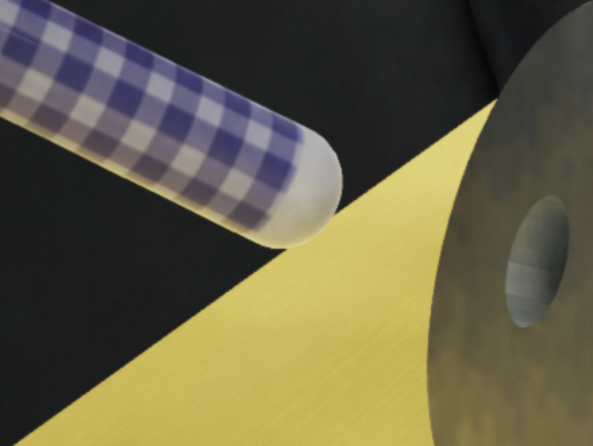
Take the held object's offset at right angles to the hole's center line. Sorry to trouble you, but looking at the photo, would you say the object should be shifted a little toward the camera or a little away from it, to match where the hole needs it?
toward
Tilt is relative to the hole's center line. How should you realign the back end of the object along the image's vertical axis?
Tilt it down
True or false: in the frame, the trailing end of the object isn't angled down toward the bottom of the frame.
True
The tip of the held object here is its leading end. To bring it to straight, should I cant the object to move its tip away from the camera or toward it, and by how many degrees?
Tip toward the camera, 5°
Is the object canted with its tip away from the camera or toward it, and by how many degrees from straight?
Tip away from the camera, 5°
